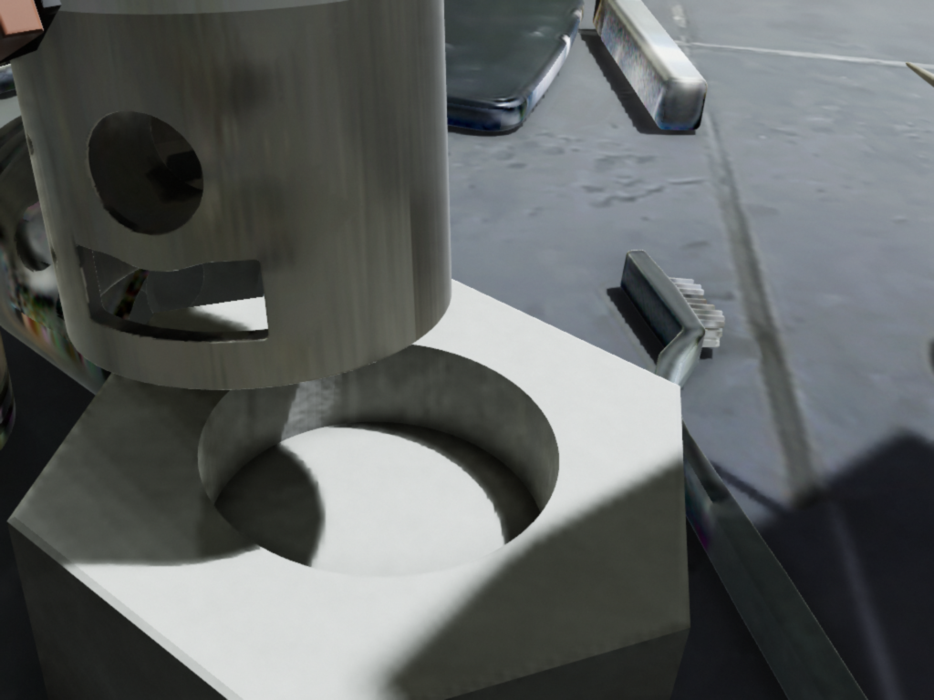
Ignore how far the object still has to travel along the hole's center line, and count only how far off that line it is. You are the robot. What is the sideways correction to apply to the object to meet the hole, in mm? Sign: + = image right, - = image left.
+18 mm
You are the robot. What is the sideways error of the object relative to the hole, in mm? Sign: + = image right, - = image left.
-18 mm
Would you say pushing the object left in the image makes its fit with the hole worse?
Yes
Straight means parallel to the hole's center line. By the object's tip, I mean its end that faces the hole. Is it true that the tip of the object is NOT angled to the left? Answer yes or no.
yes
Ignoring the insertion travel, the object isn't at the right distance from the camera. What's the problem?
It's too far from the camera.
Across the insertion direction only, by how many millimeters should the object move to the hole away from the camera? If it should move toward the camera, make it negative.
-6 mm
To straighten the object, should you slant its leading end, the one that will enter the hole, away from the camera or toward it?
away
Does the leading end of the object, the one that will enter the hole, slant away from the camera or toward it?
toward
